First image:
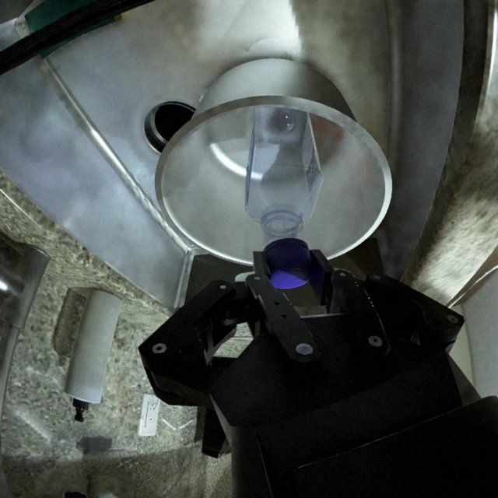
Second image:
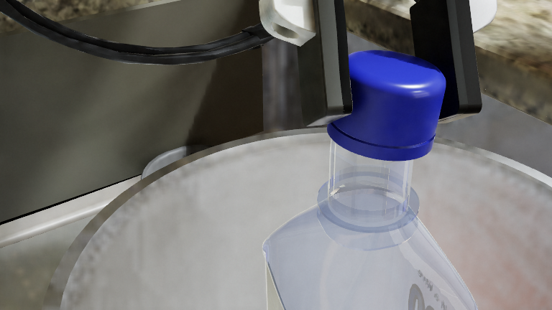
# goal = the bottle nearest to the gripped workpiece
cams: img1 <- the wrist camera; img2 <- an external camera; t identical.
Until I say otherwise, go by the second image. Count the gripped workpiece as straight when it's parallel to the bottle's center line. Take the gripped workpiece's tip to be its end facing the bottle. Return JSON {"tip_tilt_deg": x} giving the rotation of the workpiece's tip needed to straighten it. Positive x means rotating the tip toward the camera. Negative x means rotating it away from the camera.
{"tip_tilt_deg": -3}
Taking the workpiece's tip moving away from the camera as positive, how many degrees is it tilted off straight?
-3°
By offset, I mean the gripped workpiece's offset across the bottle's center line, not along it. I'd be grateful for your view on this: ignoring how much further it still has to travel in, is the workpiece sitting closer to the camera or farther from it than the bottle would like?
farther
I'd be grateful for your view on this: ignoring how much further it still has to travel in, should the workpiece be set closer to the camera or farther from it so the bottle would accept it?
closer
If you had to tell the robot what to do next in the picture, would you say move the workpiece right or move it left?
I'd say move it left.
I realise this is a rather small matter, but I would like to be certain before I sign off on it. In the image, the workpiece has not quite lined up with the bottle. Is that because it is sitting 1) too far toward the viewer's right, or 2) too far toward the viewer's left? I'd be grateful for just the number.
1
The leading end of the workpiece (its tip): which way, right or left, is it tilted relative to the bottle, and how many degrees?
Left, 6°
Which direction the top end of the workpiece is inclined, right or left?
It is inclined to the right.
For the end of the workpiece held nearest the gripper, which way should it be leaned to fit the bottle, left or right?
left
